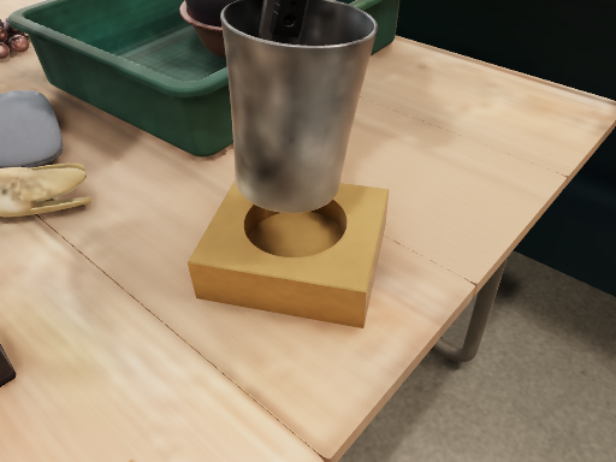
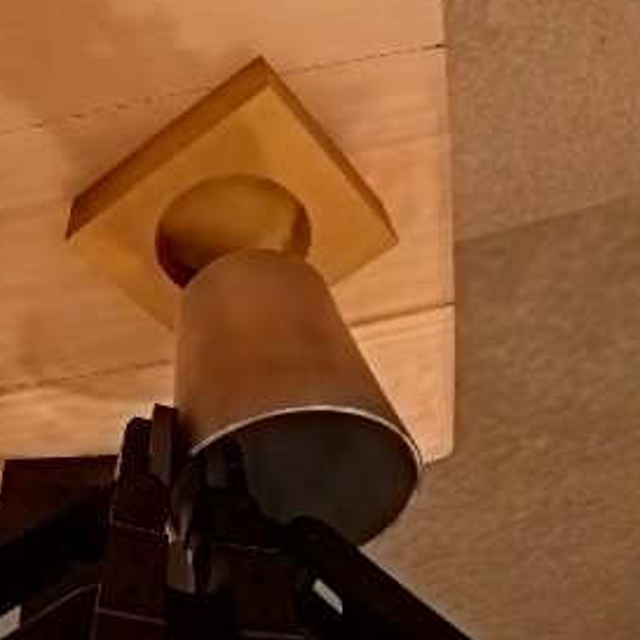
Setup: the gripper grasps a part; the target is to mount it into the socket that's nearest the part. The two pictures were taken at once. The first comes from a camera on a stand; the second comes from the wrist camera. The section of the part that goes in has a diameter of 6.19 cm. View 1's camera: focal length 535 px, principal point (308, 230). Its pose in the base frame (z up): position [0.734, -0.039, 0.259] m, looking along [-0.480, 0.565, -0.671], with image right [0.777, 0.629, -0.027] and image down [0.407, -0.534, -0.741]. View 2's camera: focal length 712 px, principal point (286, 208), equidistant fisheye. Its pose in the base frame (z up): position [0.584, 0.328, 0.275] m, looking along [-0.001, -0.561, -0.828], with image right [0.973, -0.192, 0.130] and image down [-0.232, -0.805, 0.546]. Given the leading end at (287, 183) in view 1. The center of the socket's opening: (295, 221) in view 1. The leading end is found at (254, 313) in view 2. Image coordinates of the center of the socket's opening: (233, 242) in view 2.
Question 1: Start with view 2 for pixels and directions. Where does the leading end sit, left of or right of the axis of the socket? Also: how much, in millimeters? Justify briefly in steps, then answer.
Leading end at (254, 313), socket at (233, 242)
Gap along the axis ≈ 36.9 mm
Pushed straight in, it lands at (245, 255)
Its miss has a component of 10.3 px right
Scale that way ≈ 2.36 px/mm
Offset = 10.3 / 2.36 = 4.4 mm
=> Right, 4.4 mm
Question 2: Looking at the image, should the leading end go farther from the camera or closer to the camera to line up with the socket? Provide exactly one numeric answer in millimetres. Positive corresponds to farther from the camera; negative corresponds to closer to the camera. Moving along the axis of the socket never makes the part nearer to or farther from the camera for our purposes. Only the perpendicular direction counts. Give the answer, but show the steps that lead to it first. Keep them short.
View 2: leading end at (254, 313), socket at (233, 242)
View 1: leading end at (287, 183), socket at (295, 221)
Let g be the gap along the axis, d the offset away from view 2's camera, and s the offset to the right in view 2
s ≈ 4.3 mm
In view 2 it looks 28.2 mm out along the axis: 0.59 g + 0.81 d - 0.01 s = 28.2
In view 1 it looks 22.2 mm out along the axis: 0.75 g - 0.43 d - 0.5 s = 22.2
Solving: g = 37.0 mm, d = 7.9 mm
=> -7.9
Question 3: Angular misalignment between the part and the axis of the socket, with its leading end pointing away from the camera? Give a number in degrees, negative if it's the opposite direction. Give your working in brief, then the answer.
Leading end at (254, 313)
50 mm back along its center line: (272, 399)
If it were straight, that would be at (268, 411)
The difference has a component of 10.5 px closer to the camera
At about 1.94 px/mm, that's 10.5 / 1.94 = 5.4 mm
Its tail end leans asin(5.4 / 50) = 6° that way, so its leading end points farther from the camera
=> 6
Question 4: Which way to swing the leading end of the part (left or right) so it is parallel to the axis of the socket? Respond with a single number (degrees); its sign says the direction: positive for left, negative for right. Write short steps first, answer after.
Leading end at (254, 313)
50 mm back along its center line: (272, 399)
If it were straight, that would be at (268, 411)
The difference has a component of 5.2 px right
At about 3.02 px/mm, that's 5.2 / 3.02 = 1.7 mm
Its tail end leans asin(1.7 / 50) = 2° that way, so its leading end points left
=> -2
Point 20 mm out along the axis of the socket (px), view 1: (294, 196)
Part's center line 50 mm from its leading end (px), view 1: (292, 105)
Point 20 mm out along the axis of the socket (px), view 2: (237, 271)
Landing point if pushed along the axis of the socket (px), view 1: (290, 230)
